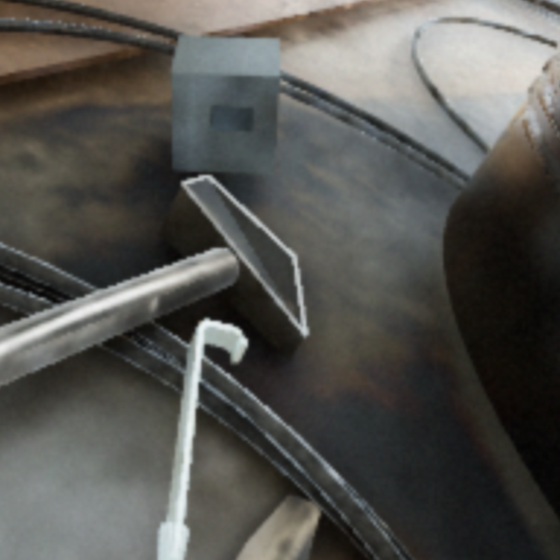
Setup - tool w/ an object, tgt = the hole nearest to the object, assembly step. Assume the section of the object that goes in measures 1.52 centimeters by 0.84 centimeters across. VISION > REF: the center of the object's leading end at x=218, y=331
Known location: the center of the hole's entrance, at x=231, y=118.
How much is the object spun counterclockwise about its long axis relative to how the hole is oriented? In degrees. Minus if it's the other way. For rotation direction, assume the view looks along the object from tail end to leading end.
-18
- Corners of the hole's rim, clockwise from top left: x=209, y=105, x=253, y=107, x=252, y=131, x=209, y=130
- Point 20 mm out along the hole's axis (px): x=229, y=141
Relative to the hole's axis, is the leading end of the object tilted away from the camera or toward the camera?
Toward
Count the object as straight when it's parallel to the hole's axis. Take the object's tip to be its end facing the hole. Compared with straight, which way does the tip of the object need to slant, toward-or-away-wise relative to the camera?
Away from the camera
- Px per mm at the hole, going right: 2.3
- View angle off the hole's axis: 28°
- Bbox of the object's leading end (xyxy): [194, 316, 243, 346]
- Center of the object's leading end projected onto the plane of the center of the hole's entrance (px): x=232, y=115
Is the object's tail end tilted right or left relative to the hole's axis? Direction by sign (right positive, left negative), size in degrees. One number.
-1
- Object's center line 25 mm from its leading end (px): x=212, y=401
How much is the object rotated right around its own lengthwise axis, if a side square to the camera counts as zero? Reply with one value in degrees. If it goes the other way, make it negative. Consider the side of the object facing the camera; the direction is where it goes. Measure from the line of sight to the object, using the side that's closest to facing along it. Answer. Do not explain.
15
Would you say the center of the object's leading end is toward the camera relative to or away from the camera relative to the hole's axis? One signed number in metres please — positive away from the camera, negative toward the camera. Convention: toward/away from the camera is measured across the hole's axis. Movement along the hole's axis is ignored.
-0.0018
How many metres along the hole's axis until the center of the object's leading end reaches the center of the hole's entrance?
Unclear at this size: about 0.1310 to 0.1660 m. A closer look would help.
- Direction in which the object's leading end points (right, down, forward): [0.08, -0.62, 0.78]
